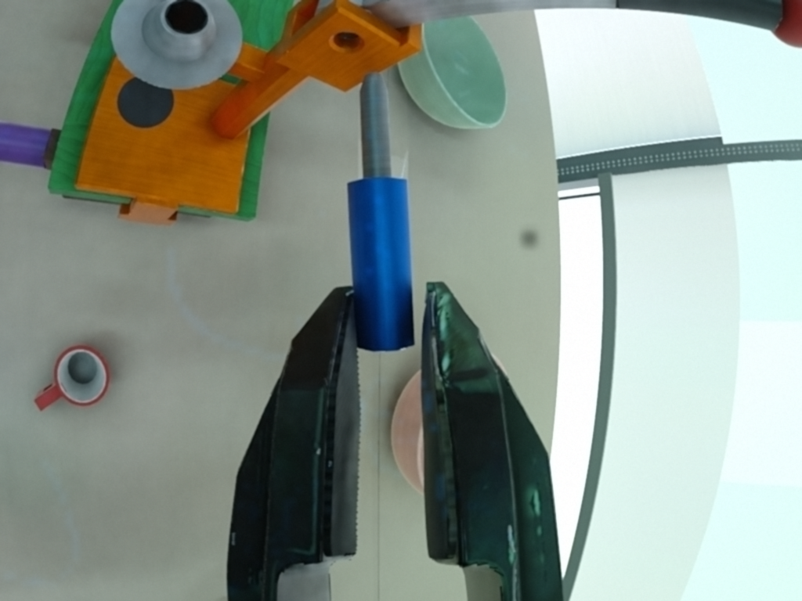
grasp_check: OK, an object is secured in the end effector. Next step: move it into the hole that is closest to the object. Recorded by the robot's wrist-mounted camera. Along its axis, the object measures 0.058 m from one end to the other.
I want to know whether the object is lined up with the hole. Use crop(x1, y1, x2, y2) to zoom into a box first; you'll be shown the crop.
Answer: crop(230, 0, 450, 220)
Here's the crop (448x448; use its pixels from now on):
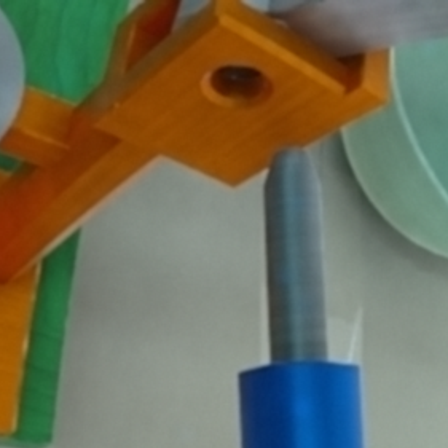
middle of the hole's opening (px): (237, 86)
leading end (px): (290, 152)
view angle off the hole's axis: 51°
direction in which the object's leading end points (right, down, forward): [-0.05, -0.99, -0.15]
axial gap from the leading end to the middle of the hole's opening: 10.1 mm
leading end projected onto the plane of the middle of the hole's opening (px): (297, 83)
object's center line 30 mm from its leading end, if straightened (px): (267, 416)
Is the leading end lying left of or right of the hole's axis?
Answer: right
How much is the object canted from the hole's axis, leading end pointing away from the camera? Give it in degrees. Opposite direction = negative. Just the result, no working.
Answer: -9
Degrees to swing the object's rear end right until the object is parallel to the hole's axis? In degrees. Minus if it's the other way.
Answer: -7
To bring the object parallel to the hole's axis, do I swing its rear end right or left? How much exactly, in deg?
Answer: left, 7°
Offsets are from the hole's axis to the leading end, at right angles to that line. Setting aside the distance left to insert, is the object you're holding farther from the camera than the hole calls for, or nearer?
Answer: Nearer
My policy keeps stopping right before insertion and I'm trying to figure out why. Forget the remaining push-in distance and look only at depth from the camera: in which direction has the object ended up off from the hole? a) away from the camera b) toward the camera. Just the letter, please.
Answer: b
